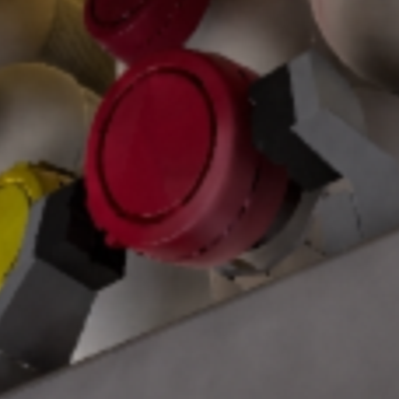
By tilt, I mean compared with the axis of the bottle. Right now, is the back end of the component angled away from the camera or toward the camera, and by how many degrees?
Toward the camera, 7.3 degrees
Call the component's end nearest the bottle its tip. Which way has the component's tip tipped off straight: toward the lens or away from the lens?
Away from the lens, by 7.3°.
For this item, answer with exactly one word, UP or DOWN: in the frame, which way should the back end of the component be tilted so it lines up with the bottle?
UP
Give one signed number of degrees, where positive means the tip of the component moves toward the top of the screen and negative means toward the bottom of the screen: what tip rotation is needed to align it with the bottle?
-7.2
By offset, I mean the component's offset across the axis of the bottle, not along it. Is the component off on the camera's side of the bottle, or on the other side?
the other side
